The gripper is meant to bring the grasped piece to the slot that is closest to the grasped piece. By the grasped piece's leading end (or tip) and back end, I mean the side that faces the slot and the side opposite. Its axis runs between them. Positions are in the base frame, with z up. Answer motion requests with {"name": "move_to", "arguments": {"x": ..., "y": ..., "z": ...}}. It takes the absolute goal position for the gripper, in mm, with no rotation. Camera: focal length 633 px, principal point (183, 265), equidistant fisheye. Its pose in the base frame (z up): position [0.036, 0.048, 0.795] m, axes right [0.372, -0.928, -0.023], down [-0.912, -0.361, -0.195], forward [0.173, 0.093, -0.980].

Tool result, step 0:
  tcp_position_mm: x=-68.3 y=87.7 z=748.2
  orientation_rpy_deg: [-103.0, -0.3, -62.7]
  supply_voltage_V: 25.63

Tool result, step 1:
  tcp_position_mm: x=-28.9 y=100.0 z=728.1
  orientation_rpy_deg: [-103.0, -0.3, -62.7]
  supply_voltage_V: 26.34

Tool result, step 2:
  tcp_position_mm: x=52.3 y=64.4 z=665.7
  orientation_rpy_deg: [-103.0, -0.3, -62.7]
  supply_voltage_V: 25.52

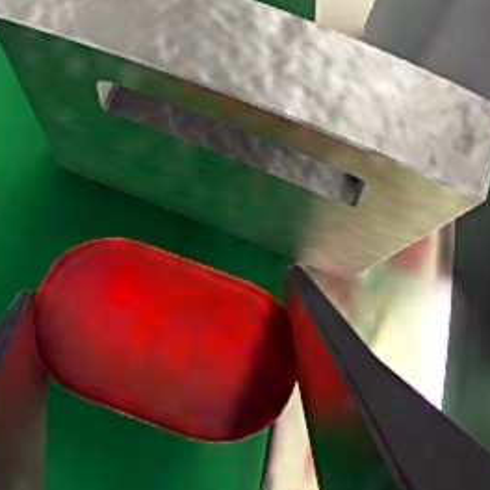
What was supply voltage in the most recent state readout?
25.52 V
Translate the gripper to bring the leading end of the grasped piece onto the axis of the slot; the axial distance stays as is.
{"name": "move_to", "arguments": {"x": 52.3, "y": 65.7, "z": 677.4}}
